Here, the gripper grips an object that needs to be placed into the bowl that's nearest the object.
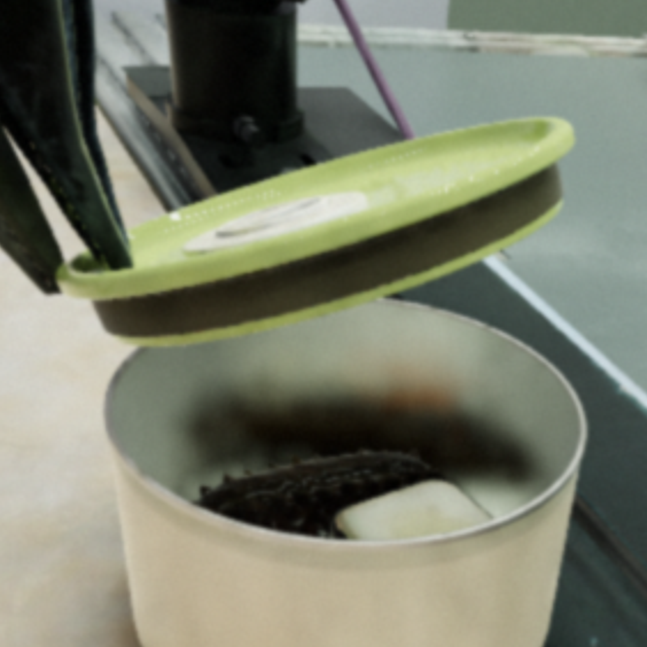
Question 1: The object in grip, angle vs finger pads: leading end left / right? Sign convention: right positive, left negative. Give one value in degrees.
1
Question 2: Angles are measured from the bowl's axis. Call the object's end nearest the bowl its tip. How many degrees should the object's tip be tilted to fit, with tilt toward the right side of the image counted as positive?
-21°
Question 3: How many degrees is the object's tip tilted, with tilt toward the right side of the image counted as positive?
21°
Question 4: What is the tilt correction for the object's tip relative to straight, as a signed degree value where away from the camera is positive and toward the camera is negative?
+13°
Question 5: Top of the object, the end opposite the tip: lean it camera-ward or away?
Camera-ward
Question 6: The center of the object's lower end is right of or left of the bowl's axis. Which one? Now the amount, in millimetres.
5.0 mm left
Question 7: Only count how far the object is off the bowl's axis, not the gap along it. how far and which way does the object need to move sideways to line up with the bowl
5.0 mm right
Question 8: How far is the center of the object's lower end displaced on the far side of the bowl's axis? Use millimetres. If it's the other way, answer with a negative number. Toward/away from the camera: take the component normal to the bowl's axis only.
8.0
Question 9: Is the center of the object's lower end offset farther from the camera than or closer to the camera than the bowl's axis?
farther
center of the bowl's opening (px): (354, 402)
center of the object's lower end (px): (339, 260)
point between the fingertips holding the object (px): (80, 285)
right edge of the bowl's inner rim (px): (576, 417)
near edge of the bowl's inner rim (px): (350, 542)
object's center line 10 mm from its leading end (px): (324, 216)
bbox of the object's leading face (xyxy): [112, 191, 562, 347]
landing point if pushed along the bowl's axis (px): (334, 384)
